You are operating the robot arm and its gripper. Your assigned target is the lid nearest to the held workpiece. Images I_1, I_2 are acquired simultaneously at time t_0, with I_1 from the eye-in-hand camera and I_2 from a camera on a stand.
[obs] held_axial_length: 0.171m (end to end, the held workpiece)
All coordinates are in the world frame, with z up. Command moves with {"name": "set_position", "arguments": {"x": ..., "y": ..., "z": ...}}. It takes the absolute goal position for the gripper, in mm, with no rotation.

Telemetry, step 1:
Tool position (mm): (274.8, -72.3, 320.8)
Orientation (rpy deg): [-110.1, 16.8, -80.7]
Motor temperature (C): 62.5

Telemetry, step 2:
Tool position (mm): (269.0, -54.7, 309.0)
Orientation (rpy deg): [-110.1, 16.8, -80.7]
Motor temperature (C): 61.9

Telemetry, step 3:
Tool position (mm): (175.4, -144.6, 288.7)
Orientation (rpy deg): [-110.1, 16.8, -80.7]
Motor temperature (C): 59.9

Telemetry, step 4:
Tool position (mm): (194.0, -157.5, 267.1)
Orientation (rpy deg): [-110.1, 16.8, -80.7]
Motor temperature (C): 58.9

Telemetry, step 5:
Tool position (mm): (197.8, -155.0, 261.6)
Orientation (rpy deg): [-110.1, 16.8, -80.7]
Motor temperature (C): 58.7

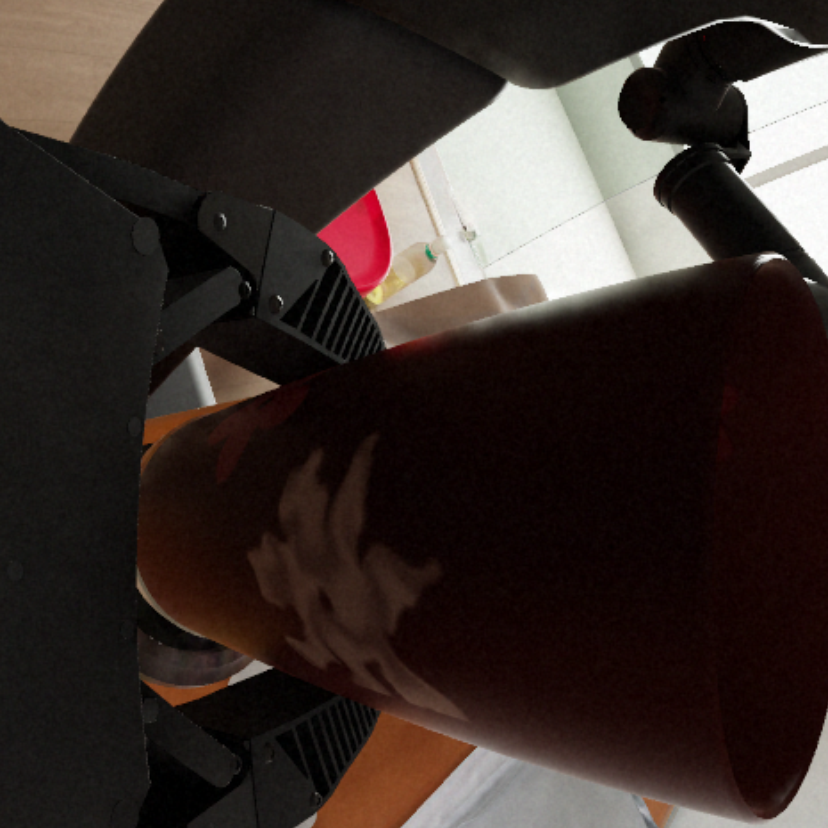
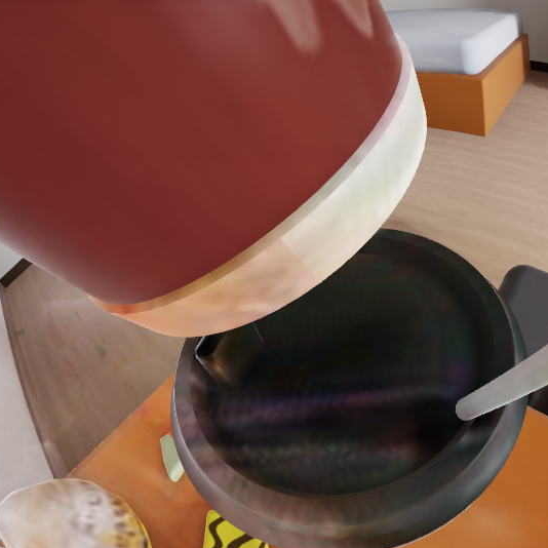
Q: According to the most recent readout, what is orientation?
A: [-110.1, 16.8, -80.7]
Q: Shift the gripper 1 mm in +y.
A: {"name": "set_position", "arguments": {"x": 197.8, "y": -154.0, "z": 261.6}}
